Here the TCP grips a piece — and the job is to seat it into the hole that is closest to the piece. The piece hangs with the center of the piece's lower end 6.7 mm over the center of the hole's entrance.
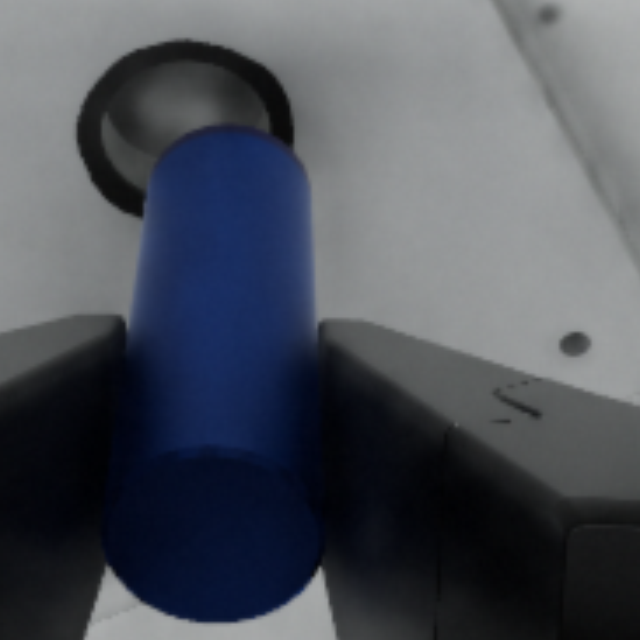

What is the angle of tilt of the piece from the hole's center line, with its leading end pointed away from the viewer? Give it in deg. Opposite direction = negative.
+5

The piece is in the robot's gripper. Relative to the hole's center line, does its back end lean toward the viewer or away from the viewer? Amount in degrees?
5° toward

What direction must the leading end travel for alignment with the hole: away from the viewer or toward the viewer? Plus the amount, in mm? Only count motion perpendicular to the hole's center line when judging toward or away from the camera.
2.9 mm toward

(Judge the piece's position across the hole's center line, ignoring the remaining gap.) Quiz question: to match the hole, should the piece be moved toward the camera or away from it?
Toward it

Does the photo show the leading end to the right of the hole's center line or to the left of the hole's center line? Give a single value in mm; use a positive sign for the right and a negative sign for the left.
+4.1

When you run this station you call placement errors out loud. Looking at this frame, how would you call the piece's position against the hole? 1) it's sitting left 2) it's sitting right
2

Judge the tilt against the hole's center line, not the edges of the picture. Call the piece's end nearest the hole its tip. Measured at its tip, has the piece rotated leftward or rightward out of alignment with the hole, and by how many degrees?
Rightward, 3°

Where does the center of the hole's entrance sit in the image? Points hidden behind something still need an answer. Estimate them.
[185, 134]

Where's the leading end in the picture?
[229, 194]

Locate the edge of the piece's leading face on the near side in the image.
[226, 121]

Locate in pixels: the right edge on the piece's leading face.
[311, 193]

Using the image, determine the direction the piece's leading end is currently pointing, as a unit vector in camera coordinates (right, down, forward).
[0.04, -0.40, 0.92]

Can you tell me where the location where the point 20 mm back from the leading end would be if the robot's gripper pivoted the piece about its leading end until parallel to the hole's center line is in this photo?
[237, 323]

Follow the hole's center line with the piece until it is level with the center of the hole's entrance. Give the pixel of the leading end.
[226, 156]
